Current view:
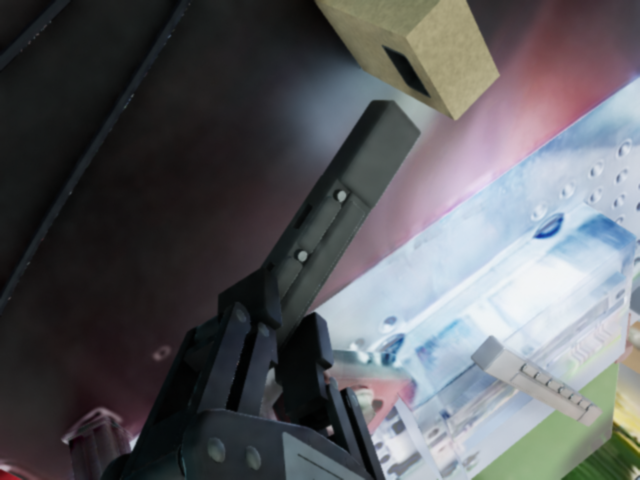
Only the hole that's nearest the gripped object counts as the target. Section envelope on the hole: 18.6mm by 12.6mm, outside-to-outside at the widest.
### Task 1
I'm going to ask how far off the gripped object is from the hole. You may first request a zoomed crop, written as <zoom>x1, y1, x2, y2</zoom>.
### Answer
<zoom>200, 10, 490, 300</zoom>
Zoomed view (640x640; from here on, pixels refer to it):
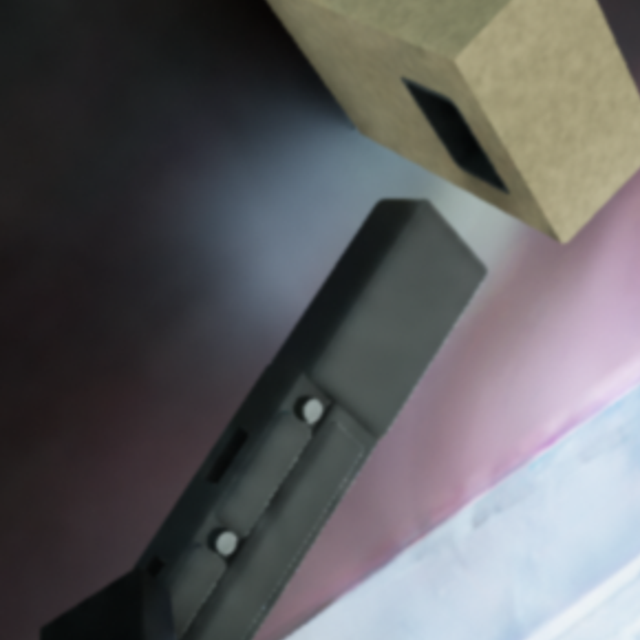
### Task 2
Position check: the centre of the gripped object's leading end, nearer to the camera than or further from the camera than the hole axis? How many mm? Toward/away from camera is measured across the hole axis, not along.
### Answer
4.0 mm further
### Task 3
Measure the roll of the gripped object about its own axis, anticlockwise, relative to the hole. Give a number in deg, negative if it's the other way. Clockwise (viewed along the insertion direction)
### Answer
10.1
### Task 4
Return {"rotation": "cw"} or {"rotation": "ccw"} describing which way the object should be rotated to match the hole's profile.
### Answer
{"rotation": "cw"}
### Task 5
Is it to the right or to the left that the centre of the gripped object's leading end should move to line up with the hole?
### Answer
Left
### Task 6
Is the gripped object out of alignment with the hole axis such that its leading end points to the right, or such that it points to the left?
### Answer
Left
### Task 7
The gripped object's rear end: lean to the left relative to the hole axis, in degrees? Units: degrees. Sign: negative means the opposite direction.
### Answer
-10.0
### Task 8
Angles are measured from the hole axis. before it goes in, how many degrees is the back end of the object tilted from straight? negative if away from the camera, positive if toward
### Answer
+12.6°
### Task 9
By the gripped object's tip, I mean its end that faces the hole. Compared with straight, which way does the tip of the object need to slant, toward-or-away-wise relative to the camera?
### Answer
Toward the camera
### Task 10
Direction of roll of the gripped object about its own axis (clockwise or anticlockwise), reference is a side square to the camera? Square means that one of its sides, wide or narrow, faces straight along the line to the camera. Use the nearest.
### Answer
Clockwise
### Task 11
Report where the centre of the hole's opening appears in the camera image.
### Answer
(455, 136)
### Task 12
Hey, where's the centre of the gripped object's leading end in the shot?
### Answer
(436, 232)
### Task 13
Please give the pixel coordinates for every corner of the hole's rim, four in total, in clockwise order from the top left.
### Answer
(404, 81), (453, 103), (506, 190), (457, 164)
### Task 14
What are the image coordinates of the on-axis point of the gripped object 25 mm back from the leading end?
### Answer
(351, 363)
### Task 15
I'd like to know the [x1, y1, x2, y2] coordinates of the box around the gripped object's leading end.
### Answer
[378, 194, 494, 271]
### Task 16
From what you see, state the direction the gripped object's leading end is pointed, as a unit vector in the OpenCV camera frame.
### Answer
[0.54, -0.83, 0.14]
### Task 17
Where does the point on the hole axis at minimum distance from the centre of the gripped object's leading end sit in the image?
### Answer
(402, 191)
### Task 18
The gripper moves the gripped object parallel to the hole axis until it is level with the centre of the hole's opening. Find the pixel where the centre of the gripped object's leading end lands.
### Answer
(488, 179)
